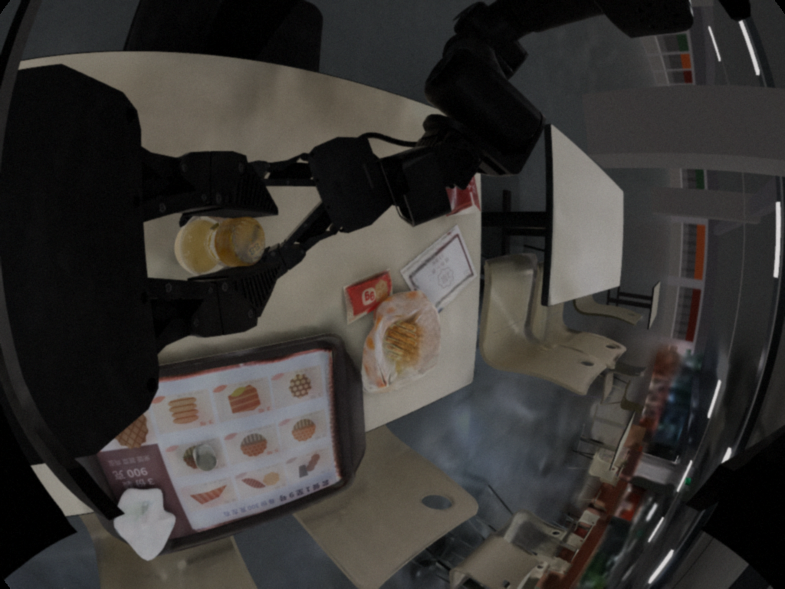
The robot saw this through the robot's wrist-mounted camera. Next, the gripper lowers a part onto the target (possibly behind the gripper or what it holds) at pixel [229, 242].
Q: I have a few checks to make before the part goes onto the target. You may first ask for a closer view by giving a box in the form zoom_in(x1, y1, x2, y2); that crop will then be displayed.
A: zoom_in(180, 190, 280, 290)
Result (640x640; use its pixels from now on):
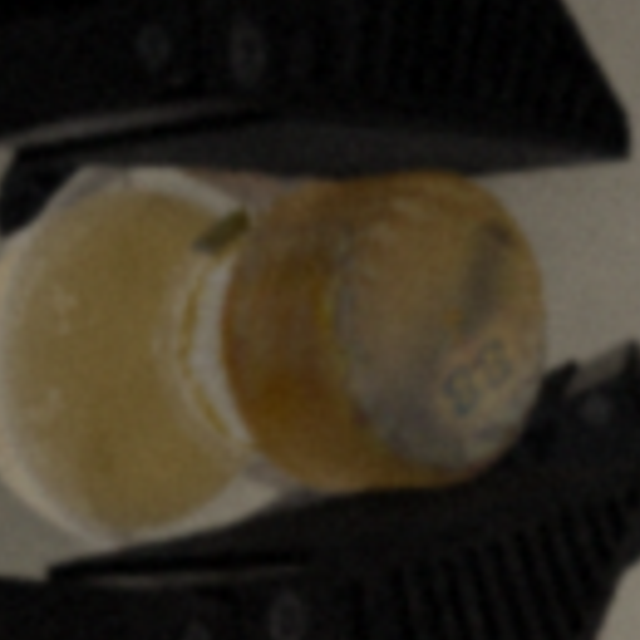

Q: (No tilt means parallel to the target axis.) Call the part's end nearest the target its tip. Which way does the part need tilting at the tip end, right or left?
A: Right

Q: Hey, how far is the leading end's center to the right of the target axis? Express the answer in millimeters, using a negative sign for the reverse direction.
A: -0.4

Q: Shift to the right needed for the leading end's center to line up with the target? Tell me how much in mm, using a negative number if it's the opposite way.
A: +0.4
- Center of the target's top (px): [319, 338]
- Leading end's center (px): [335, 336]
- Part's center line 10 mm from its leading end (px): [402, 330]

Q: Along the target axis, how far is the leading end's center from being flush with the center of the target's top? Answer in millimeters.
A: Unclear from nearly end-on: probably 0 to 22 mm. A side view would settle it.
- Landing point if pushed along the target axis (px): [315, 339]
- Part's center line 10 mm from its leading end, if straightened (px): [357, 333]
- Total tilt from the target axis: 29°
